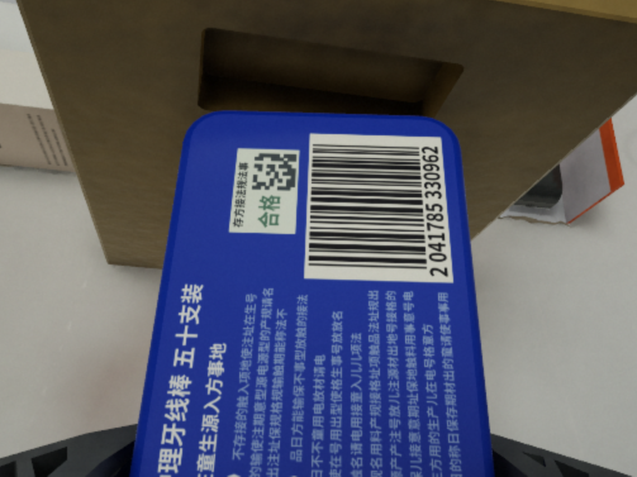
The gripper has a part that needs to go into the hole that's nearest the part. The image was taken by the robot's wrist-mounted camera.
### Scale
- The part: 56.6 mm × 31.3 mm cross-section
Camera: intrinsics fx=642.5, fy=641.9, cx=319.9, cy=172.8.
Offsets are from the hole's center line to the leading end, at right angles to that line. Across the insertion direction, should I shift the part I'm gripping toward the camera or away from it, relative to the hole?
I should shift it toward the camera.
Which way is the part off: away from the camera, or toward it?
away
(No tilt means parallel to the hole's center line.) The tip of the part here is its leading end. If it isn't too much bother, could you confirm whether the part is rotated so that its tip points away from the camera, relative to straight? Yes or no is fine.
Yes
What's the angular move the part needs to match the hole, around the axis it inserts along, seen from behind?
9.8 degrees clockwise
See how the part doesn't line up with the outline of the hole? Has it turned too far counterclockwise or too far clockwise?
counterclockwise
